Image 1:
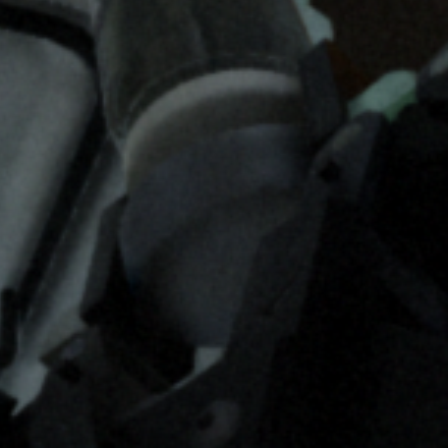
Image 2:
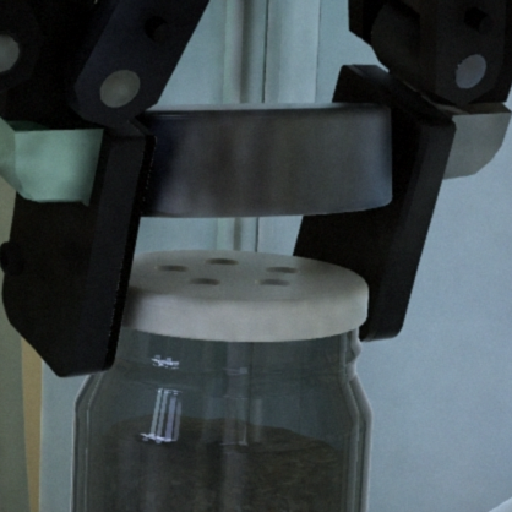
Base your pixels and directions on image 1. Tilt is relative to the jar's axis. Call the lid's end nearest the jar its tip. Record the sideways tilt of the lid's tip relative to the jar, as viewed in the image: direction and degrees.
Left, 3°
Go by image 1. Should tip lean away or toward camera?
away
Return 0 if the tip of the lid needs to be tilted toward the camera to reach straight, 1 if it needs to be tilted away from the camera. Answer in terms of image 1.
1
